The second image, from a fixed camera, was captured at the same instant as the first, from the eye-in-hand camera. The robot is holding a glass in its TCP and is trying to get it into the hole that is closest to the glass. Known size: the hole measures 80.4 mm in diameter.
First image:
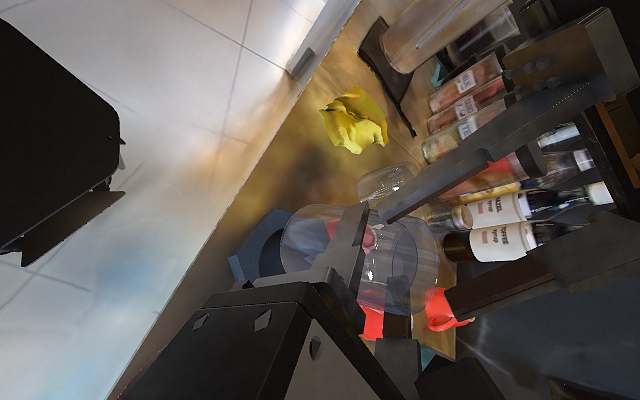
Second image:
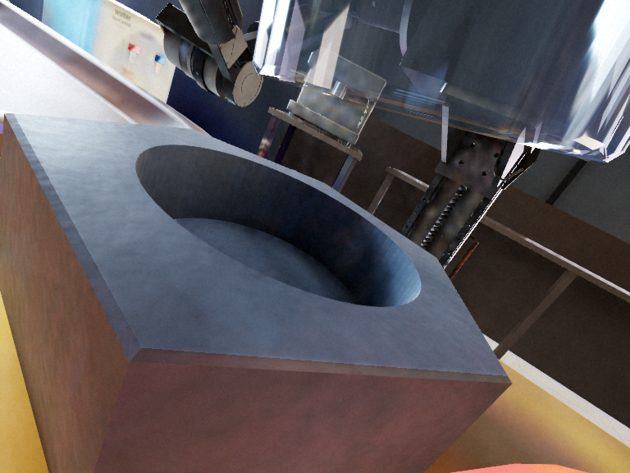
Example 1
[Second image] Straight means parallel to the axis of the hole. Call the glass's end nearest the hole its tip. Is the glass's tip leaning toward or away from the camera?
It's leaning away from the camera.

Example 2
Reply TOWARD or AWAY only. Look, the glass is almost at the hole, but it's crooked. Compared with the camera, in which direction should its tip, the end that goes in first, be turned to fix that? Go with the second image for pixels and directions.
TOWARD

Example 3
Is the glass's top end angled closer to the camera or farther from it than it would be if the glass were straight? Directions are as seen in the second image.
It's angled closer to the camera.

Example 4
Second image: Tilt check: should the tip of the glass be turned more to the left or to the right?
left

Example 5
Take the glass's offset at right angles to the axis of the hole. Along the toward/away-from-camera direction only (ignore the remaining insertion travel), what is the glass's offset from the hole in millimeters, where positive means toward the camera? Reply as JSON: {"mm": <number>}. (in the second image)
{"mm": 1.5}

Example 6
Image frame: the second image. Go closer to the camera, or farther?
Farther.

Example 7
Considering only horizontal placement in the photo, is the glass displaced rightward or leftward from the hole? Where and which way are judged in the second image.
It's displaced rightward.
